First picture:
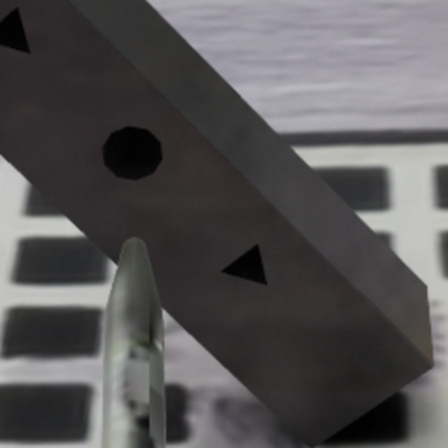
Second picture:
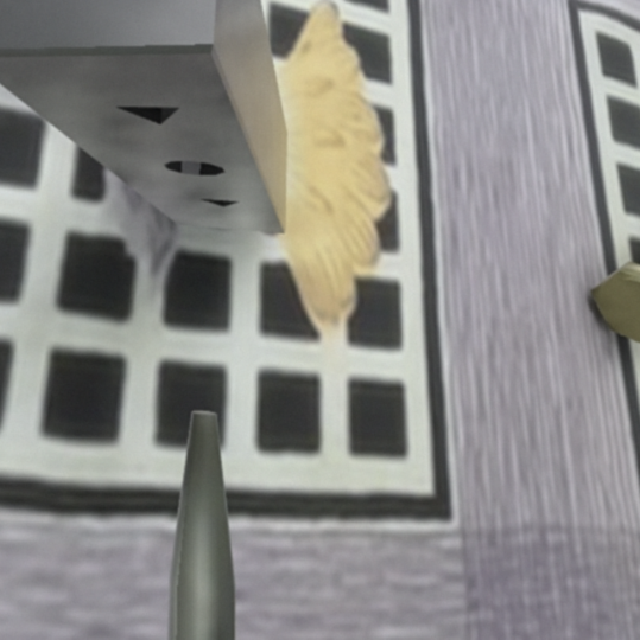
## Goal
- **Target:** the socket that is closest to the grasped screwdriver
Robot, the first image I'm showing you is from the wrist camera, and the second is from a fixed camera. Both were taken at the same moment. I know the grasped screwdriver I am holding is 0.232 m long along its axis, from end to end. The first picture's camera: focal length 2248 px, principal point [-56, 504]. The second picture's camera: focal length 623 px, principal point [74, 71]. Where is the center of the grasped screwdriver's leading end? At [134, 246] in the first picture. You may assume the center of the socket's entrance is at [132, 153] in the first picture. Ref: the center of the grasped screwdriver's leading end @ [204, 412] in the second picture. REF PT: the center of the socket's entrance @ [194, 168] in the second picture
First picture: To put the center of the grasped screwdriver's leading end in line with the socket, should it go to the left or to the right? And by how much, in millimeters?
left, 1 mm
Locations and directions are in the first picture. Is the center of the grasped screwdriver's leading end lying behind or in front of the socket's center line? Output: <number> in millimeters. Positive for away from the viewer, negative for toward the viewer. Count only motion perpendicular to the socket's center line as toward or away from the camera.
-3
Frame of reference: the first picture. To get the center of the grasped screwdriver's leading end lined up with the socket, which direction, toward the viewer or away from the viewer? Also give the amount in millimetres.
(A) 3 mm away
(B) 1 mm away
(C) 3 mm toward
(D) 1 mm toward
A
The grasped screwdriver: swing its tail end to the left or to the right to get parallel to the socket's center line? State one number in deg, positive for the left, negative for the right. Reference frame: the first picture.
2
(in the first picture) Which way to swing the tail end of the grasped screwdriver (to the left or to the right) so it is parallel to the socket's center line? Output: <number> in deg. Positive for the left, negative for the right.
2
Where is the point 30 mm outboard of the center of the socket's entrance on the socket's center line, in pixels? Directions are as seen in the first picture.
[117, 284]
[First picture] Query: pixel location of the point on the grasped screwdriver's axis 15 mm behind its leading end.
[132, 319]
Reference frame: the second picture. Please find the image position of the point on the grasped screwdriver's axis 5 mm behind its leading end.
[203, 467]
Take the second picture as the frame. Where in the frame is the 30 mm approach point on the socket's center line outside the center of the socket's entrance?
[174, 446]
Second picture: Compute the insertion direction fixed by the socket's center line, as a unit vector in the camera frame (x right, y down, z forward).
[0.14, -0.93, 0.35]
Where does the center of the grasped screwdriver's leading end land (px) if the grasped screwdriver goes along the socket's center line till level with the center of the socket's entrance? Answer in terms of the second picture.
[218, 168]
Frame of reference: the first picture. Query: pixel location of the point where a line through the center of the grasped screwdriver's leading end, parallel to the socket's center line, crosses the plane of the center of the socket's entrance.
[146, 134]
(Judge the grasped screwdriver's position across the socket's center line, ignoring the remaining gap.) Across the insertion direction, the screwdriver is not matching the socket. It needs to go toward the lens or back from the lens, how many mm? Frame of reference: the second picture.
Back from the lens, 1 mm.
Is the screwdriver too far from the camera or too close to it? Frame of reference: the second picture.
Too close to the camera, by 1 mm.
